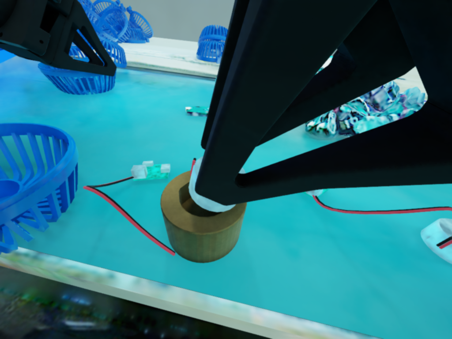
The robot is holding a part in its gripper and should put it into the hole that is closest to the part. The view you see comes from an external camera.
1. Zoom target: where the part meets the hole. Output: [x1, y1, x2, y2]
[140, 120, 280, 260]
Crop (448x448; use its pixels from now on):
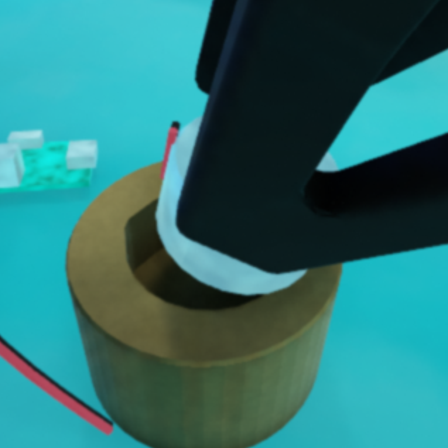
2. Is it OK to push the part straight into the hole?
No. Tilt the part's tail end 12 degrees to the left and 5 degrees further from the camera, pivoting on its lower end. Shift the part 4.4 mm to the left. Then push it straight in.
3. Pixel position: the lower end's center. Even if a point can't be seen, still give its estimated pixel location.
(239, 222)
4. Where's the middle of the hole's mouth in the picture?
(208, 239)
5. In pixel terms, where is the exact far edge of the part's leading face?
(241, 164)
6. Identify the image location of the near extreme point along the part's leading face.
(237, 293)
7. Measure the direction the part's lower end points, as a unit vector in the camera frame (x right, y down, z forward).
[-0.29, 0.69, 0.66]
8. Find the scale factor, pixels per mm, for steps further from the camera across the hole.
5.1
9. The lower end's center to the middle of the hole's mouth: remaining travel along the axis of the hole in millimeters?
3.4 mm
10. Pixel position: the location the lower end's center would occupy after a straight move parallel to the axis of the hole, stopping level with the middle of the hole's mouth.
(238, 238)
